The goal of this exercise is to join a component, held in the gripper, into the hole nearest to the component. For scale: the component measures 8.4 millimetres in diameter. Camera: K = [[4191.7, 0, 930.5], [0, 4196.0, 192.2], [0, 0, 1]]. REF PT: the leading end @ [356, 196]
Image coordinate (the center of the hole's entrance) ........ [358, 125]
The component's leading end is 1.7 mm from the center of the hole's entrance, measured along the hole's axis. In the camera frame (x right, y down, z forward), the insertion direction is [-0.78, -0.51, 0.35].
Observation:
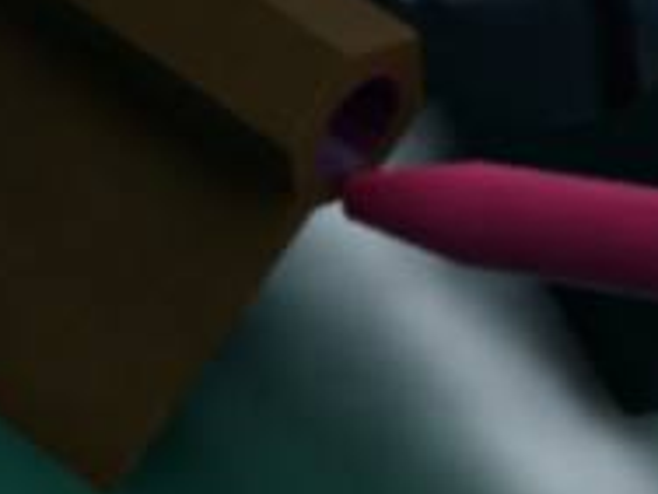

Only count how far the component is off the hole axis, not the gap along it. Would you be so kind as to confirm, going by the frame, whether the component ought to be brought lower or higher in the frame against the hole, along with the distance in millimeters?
Higher, 4.8 mm
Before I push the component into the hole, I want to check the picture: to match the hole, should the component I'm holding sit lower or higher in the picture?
higher
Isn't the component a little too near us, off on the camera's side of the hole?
No
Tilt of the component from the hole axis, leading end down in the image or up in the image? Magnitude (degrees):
down, 20.8°
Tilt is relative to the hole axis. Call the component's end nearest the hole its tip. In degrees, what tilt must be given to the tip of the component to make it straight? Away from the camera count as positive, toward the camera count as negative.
-12.4°
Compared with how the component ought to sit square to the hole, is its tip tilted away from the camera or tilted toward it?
Away from the camera
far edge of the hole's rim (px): [380, 141]
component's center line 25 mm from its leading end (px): [613, 237]
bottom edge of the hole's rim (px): [324, 174]
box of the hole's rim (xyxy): [319, 75, 398, 176]
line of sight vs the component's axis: 53.5°
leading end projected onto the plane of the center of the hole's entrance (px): [340, 185]
